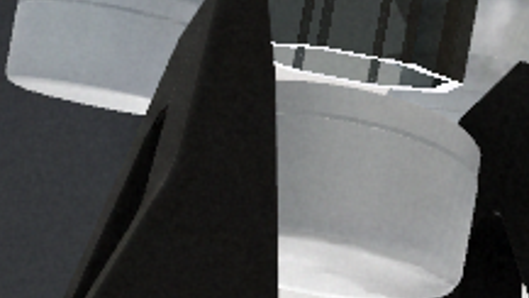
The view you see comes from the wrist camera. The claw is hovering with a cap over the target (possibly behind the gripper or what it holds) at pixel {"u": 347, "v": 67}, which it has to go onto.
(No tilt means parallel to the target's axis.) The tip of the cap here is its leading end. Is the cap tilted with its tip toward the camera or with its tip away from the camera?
It's tilted 12° with its tip away from the camera.
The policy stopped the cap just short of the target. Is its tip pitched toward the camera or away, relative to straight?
Its tip is pitched away from the camera.
